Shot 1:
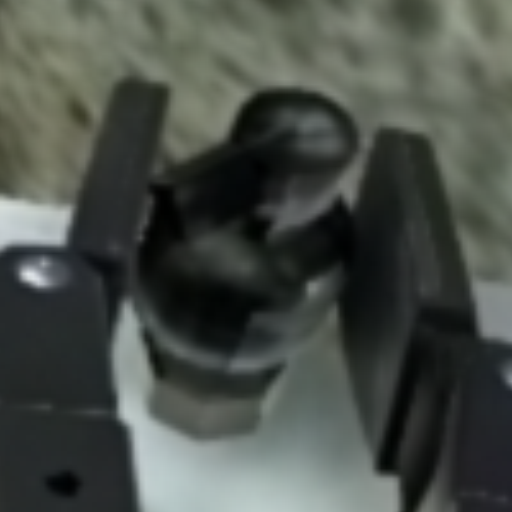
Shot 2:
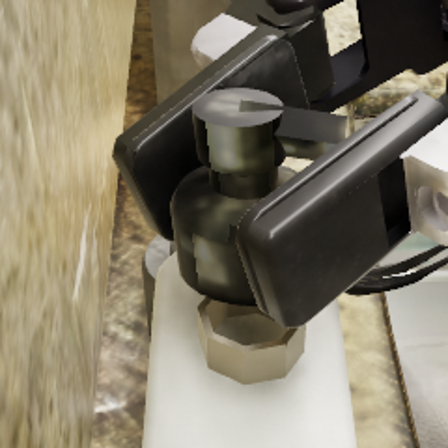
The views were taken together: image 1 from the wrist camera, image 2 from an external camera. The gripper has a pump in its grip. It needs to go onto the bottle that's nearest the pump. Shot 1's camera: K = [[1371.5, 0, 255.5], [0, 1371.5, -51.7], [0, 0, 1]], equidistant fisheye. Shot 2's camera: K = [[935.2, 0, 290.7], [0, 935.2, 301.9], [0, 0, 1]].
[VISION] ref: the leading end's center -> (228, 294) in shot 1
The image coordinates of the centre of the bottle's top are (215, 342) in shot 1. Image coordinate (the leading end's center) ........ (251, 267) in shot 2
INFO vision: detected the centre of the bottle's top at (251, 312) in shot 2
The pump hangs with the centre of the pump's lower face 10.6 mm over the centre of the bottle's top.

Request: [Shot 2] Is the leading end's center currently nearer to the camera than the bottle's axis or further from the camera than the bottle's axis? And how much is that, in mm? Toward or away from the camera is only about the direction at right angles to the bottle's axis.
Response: Further, 1 mm
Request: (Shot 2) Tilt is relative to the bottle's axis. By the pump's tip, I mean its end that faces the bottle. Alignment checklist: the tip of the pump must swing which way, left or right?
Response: left
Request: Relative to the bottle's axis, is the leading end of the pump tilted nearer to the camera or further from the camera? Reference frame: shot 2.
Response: Nearer
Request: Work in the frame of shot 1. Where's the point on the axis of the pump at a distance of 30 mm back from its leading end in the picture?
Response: (297, 131)
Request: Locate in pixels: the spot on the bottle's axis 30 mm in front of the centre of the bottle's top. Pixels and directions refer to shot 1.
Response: (245, 185)
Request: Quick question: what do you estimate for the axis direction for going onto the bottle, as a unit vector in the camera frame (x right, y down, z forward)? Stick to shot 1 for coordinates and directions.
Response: [-0.13, 0.80, 0.59]
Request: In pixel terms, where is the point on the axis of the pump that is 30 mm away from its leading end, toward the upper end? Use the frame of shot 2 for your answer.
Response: (237, 109)
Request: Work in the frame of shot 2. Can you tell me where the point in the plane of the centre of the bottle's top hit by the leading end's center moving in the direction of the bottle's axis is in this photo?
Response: (251, 310)
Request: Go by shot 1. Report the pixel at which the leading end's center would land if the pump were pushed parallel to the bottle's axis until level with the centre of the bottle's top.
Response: (219, 344)
